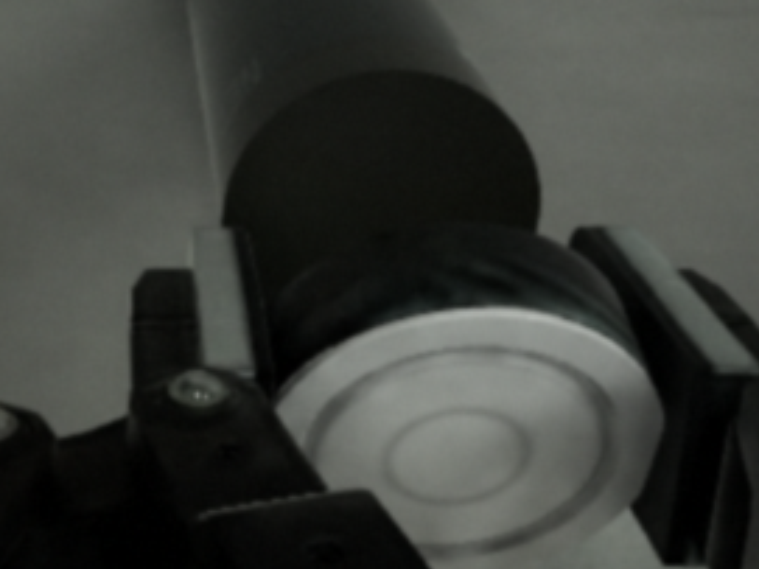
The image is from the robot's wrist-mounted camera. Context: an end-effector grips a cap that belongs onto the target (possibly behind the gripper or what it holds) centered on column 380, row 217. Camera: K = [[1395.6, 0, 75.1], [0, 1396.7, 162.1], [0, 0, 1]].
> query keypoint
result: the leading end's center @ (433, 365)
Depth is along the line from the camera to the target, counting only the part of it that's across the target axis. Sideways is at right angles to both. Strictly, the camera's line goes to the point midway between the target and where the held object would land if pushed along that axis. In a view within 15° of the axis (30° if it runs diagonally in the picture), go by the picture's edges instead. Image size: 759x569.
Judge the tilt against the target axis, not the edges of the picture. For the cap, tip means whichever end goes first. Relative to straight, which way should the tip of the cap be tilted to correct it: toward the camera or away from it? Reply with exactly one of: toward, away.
away
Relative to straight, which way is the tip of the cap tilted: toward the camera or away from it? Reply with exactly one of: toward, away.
toward
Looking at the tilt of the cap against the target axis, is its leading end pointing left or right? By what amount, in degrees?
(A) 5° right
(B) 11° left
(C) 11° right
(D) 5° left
A
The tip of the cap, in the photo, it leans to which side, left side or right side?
right
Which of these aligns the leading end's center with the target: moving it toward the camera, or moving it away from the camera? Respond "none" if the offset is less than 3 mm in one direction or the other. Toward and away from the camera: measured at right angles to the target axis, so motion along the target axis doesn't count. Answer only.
none
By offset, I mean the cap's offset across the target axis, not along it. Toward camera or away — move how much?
2 mm toward the camera.
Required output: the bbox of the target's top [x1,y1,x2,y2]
[221, 68, 540, 351]
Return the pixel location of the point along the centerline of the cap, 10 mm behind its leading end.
(451, 437)
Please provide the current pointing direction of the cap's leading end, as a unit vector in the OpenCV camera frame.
[0.02, -0.61, 0.79]
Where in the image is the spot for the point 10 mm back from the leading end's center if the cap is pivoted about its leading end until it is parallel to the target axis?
(454, 421)
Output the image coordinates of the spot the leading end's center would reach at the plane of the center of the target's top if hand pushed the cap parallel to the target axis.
(381, 228)
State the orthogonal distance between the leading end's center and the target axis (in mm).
2 mm
